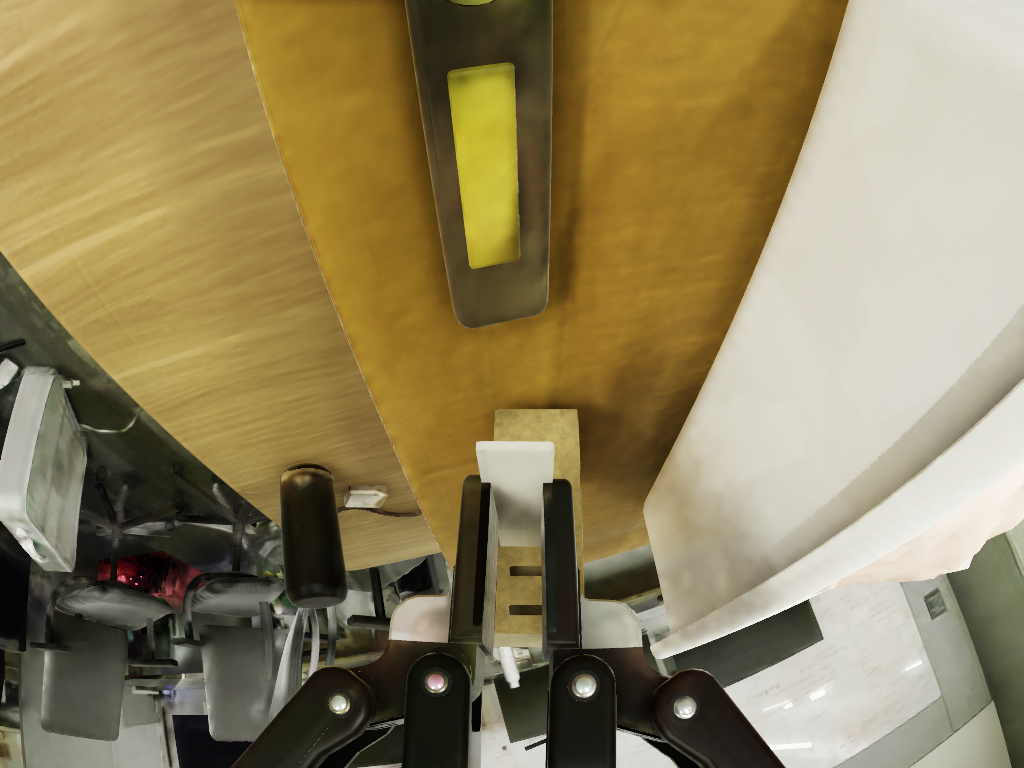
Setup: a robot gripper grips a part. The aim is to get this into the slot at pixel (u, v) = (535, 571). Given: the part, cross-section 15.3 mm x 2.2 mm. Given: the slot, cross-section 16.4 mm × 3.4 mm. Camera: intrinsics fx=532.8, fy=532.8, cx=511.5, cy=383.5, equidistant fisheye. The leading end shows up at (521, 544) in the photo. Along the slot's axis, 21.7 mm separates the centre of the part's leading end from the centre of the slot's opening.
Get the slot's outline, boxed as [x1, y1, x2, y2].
[509, 565, 560, 576]
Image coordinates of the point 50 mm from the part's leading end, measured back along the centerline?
(516, 459)
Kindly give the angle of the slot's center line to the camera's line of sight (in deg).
14°
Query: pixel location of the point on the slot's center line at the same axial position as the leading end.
(535, 552)
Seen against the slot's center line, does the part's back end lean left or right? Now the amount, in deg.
0°
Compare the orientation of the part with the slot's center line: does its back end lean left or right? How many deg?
0°
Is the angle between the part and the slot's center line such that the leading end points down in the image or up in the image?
Down
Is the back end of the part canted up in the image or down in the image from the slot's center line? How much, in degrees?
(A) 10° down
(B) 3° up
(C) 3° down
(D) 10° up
B
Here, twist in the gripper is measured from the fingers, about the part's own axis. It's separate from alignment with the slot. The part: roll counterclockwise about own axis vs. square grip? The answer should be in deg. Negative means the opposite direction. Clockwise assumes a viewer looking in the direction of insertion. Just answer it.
0
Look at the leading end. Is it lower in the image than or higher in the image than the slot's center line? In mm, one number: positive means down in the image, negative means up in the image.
-2.5
